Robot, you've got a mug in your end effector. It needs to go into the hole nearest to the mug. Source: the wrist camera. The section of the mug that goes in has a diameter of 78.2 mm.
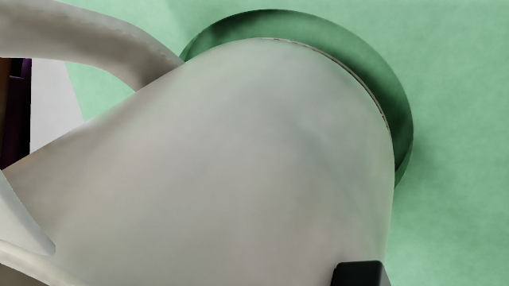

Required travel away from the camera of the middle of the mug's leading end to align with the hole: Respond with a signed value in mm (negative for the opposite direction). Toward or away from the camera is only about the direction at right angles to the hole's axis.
-4.5
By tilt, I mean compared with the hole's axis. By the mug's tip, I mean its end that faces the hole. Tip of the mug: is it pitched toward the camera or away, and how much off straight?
Away, 5°
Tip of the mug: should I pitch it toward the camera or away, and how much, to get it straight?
Toward, 5°
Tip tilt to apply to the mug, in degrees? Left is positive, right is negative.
+4°
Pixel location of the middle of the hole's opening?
[281, 132]
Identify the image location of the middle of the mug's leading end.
[274, 150]
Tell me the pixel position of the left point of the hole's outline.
[169, 78]
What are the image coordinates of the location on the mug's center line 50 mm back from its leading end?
[211, 244]
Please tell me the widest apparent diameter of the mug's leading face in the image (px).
232 px
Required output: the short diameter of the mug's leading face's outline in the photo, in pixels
195 px
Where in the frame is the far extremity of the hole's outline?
[242, 211]
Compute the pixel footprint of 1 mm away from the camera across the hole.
2.5
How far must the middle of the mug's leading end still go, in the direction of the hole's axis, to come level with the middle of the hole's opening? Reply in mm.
4.6 mm
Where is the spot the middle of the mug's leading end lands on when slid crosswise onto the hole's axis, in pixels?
[277, 140]
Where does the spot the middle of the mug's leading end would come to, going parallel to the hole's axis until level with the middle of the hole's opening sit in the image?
[277, 143]
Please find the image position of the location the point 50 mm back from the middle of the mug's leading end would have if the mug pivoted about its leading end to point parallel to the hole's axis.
[219, 262]
